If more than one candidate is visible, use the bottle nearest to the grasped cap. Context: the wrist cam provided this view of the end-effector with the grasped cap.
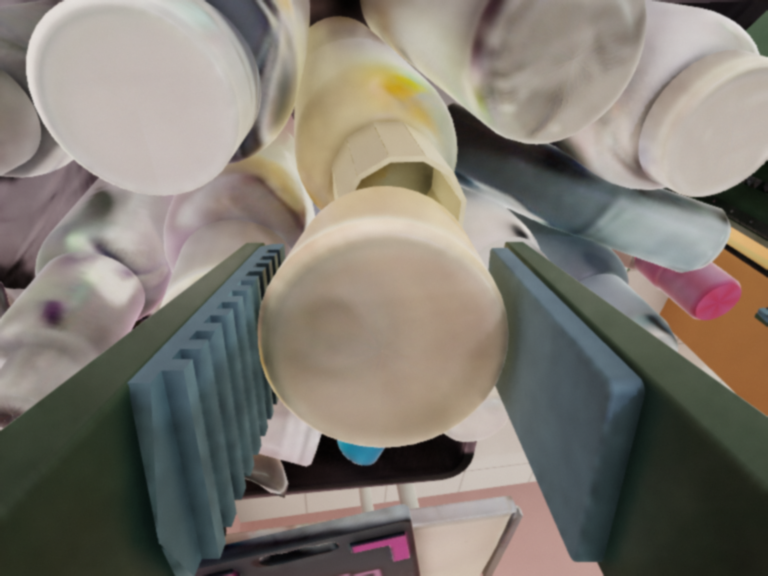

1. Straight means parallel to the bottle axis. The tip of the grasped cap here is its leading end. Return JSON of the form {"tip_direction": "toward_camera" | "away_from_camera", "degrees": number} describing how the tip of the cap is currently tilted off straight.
{"tip_direction": "away_from_camera", "degrees": 17}

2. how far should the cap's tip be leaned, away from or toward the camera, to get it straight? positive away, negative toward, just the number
-17°

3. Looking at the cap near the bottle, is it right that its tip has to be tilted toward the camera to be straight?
Yes

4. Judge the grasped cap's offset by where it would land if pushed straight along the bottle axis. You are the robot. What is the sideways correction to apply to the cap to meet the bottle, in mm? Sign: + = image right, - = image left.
+8.8 mm

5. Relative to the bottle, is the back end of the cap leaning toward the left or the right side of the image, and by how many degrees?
Toward the left side, 4 degrees

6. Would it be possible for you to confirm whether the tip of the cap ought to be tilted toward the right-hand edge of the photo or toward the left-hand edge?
It ought to be tilted toward the left-hand edge.

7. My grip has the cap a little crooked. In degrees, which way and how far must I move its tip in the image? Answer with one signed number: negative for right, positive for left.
4°
